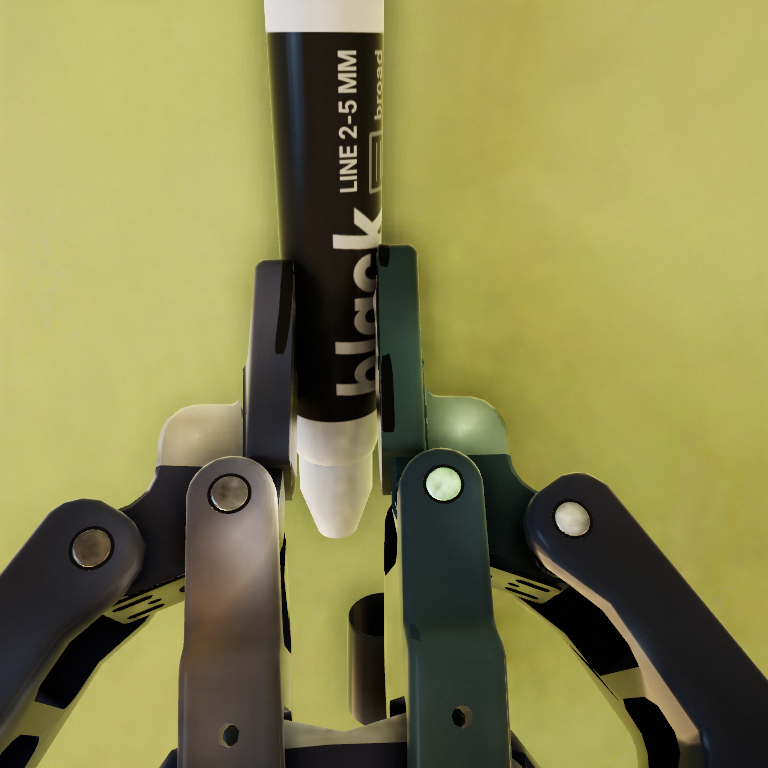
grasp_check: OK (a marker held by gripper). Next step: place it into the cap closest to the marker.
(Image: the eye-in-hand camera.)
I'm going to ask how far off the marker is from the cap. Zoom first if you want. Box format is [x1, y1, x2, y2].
[100, 320, 490, 710]
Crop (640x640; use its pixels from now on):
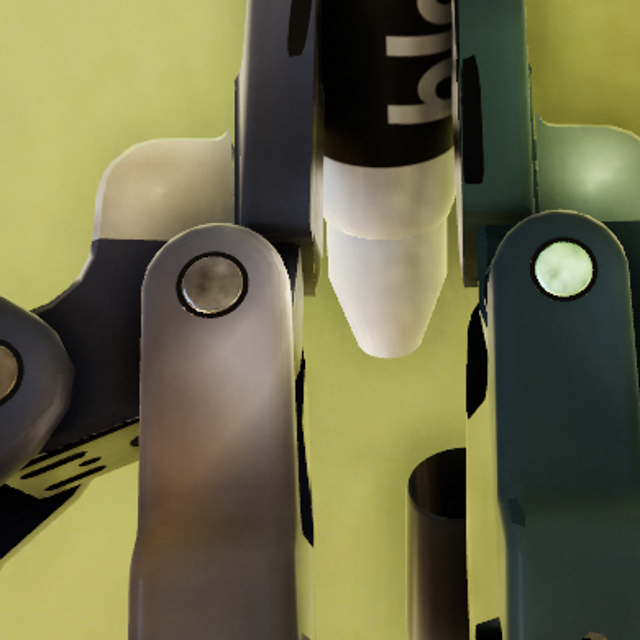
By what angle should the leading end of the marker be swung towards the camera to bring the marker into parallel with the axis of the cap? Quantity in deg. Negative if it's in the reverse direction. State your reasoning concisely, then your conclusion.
If it were straight, the marker would be seen about 59° from end-on
It's seen about 55° from end-on
Its rear end leans 59 - 55 = 4° nearer to the camera, so its leading end points further from the camera
Answer: 4
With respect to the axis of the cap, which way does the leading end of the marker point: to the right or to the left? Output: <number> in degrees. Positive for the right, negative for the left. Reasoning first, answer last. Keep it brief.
Leading end at (389, 339)
30 mm back along its center line: (384, 122)
If it were straight, that would be at (368, 117)
The difference has a component of 16.0 px to the right
At about 8.63 px/mm, that's 16.0 / 8.63 = 1.9 mm
Its rear end leans asin(1.9 / 30) = 4° that way, so its leading end points to the left
Answer: -4
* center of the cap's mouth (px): (463, 483)
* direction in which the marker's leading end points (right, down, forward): [-0.01, 0.91, 0.41]
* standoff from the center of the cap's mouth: 22.9 mm
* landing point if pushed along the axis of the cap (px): (404, 489)
